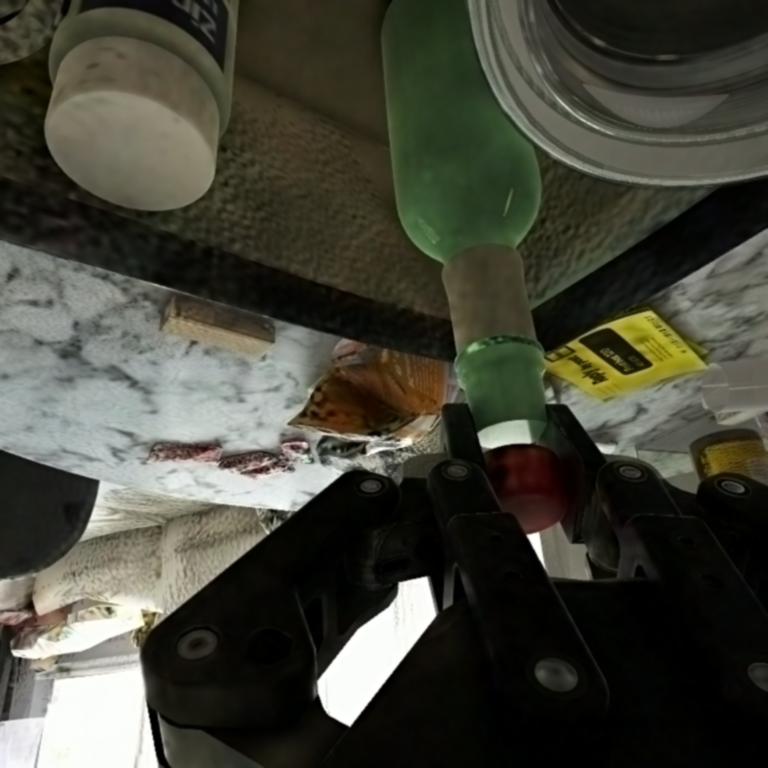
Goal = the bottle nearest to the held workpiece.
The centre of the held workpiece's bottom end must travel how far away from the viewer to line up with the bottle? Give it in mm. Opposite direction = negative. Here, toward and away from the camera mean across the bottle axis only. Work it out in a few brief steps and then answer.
Leading end at (512, 469), bottle at (511, 435)
Gap along the axis ≈ 12.4 mm
Pushed straight on, it lands at (504, 424)
Its miss has a component of 11.4 px toward the viewer
Scale that way ≈ 1.3 px/mm
Offset = 11.4 / 1.3 = 8.8 mm
=> 8.8

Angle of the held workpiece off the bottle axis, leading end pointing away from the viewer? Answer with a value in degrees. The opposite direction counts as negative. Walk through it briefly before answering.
If it were straight, the held workpiece would be seen about 73° from end-on
It's seen about 58° from end-on
Its rear end leans 73 - 58 = 15° toward the viewer, so its leading end points away from the viewer
=> 15

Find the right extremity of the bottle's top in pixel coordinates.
(551, 429)

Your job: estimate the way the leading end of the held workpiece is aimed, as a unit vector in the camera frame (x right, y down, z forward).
[-0.01, -0.76, 0.65]
